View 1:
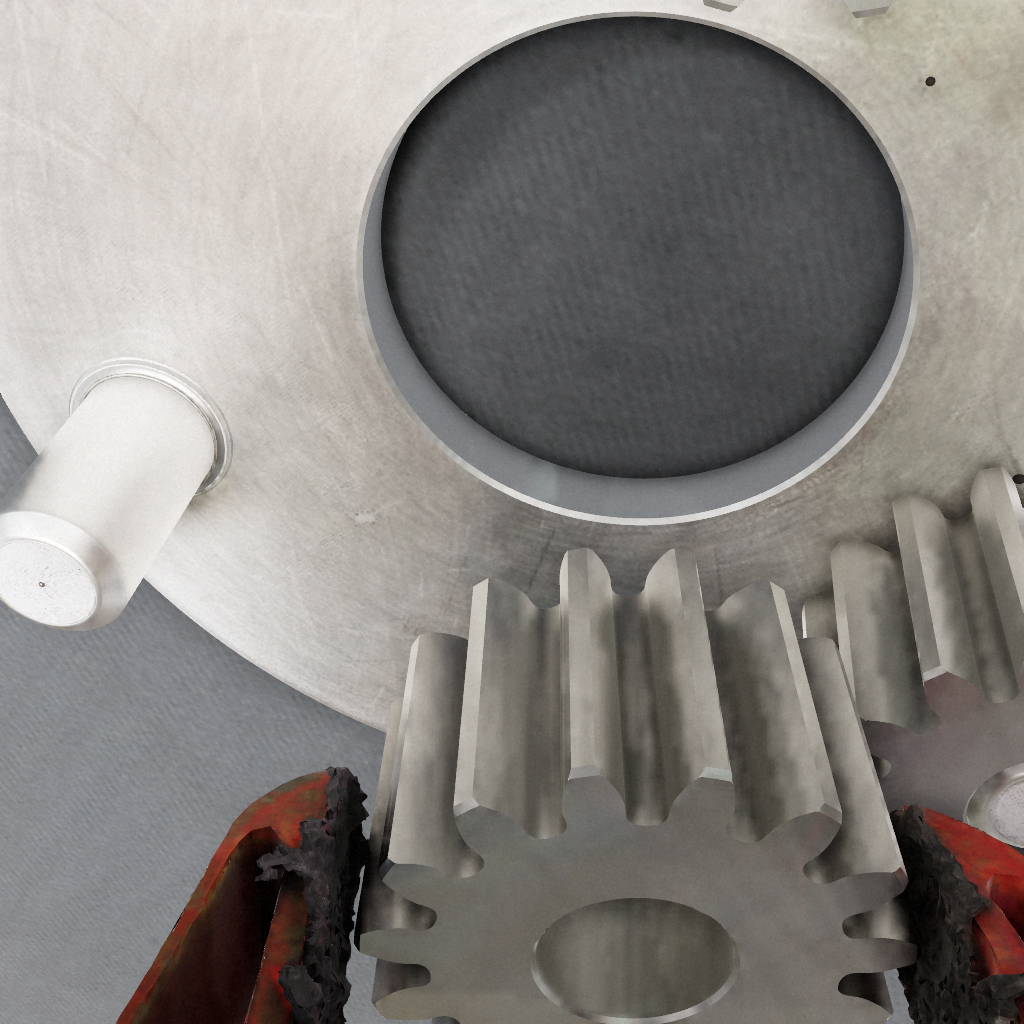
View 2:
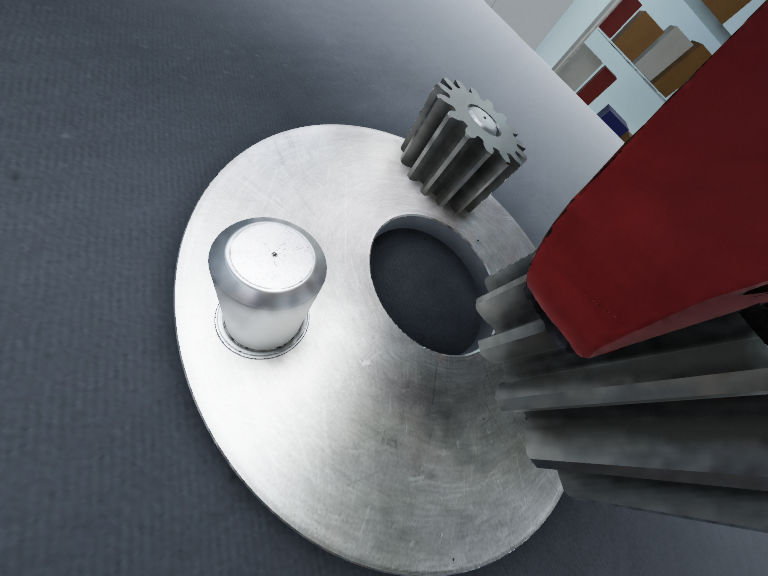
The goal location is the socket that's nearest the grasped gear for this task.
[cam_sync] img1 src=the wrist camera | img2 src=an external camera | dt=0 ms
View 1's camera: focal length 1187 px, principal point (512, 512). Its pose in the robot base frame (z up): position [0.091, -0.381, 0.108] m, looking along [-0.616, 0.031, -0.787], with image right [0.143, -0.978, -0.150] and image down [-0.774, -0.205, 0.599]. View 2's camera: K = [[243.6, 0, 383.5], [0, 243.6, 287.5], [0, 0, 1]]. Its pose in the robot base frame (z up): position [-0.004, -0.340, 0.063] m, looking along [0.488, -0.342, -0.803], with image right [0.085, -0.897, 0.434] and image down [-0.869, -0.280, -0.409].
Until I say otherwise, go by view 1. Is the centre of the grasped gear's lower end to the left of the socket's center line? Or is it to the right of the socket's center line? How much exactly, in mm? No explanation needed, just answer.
4.2 mm right

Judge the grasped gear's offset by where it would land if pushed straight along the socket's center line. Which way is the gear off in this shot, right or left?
It's off to the right.

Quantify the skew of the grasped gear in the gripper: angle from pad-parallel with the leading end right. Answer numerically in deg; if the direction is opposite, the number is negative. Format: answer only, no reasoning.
0

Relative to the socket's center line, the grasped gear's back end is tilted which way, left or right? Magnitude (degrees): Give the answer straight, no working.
7° right

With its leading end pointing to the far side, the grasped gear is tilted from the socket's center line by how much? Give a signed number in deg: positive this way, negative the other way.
+3

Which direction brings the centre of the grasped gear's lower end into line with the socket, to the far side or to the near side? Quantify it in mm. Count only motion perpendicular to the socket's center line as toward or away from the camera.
31.3 mm to the near side

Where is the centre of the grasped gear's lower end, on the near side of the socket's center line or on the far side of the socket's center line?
far side

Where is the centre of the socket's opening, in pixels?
(627, 303)

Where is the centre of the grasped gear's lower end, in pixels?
(619, 727)

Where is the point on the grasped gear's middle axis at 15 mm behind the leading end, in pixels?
(627, 857)

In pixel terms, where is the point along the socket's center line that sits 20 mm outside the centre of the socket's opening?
(609, 419)

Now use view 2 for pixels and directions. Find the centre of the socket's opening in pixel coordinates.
(440, 277)

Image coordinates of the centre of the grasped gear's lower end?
(546, 364)

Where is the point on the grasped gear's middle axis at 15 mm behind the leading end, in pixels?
(642, 345)

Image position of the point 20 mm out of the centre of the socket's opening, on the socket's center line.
(487, 243)

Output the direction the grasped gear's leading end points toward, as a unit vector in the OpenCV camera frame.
[-0.54, 0.43, 0.72]

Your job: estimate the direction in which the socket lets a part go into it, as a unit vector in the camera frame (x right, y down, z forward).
[-0.43, 0.41, 0.80]

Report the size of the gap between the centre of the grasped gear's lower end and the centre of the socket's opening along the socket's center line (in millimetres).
23.5

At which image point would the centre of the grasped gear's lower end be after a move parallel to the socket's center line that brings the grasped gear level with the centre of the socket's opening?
(465, 377)

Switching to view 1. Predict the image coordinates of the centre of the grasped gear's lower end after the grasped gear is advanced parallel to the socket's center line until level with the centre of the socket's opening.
(636, 567)
